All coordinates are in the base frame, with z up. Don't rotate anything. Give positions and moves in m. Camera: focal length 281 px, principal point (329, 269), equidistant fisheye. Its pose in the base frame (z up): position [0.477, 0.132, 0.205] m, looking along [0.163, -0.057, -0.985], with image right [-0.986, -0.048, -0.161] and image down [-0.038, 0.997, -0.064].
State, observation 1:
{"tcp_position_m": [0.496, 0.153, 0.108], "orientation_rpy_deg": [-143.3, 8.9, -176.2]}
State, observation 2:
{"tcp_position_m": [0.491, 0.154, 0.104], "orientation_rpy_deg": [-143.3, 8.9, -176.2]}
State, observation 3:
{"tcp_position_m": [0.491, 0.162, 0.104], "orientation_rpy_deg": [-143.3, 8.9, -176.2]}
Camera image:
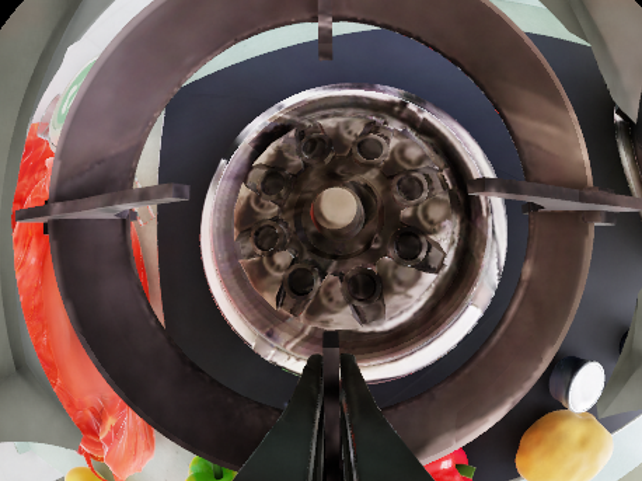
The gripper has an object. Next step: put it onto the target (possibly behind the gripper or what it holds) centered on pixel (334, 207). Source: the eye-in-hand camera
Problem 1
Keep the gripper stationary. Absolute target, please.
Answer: [0.491, 0.162, 0.104]

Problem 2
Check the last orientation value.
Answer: [-143.3, 8.9, -176.2]

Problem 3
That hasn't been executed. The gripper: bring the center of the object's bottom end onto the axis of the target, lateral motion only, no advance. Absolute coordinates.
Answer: [0.494, 0.153, 0.104]

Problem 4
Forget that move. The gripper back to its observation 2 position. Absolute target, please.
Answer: [0.491, 0.154, 0.104]
